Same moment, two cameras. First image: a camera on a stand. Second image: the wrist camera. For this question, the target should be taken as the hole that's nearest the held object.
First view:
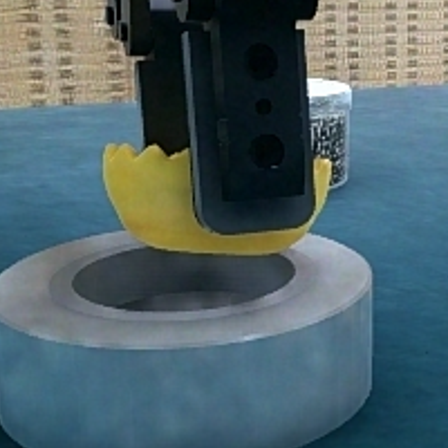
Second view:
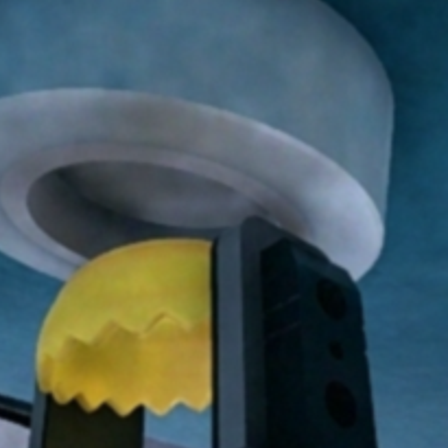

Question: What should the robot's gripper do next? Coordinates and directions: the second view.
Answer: Swing the held object's rear end 14° left and 5° away from the camera, pivoting on its leading end. Move the held object 3 mm left and 6 mm toward the camera. Then push it straight in.
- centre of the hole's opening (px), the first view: (186, 273)
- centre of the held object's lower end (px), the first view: (214, 249)
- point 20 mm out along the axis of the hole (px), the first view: (182, 182)
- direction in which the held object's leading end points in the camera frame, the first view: [-0.06, 1.00, 0.00]
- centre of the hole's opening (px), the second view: (155, 230)
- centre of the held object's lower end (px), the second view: (164, 273)
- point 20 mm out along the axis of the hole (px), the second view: (136, 335)
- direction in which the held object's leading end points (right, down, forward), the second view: [-0.09, -0.92, 0.37]
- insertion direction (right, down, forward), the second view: [0.15, -0.94, 0.31]
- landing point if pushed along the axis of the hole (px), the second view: (169, 245)
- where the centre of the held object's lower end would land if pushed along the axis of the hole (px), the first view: (215, 274)
